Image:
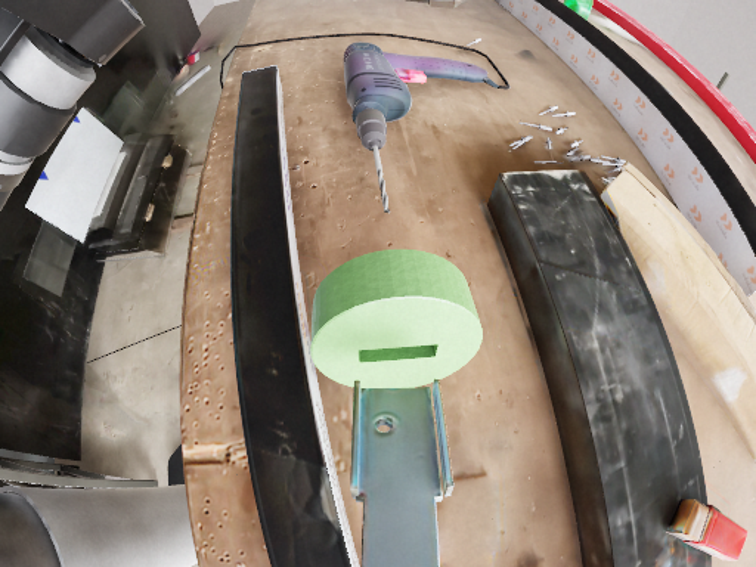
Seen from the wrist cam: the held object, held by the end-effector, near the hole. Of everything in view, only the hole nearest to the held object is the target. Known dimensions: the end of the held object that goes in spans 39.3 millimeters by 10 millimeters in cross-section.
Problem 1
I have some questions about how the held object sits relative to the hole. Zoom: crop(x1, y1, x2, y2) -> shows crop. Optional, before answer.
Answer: crop(240, 207, 600, 567)
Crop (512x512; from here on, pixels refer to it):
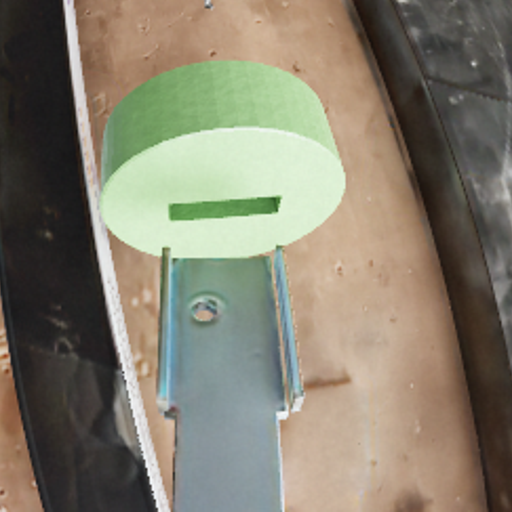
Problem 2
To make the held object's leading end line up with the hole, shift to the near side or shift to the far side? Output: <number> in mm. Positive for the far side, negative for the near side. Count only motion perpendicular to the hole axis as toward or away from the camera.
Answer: +11.8
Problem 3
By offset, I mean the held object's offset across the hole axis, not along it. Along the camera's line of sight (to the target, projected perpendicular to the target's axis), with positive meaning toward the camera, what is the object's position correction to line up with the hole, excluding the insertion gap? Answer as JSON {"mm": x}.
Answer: {"mm": -11.8}
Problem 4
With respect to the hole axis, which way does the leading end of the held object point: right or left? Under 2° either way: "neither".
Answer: Right
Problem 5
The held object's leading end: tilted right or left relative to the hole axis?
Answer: Right
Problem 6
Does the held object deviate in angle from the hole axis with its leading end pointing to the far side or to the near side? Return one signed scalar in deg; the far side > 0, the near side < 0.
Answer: +14
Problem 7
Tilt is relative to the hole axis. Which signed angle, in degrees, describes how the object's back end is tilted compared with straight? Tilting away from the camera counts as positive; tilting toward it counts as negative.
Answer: -14°
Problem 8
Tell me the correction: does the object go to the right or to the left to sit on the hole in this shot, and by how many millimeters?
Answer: To the right, 2.8 millimeters
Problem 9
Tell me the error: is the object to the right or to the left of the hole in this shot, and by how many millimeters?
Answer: To the left, 2.8 millimeters
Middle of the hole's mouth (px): x=224, y=209
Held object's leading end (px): x=222, y=253
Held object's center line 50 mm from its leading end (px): x=227, y=393
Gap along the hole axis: 24.1 mm
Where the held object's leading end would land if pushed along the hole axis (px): x=214, y=193
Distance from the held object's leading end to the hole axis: 12.2 mm
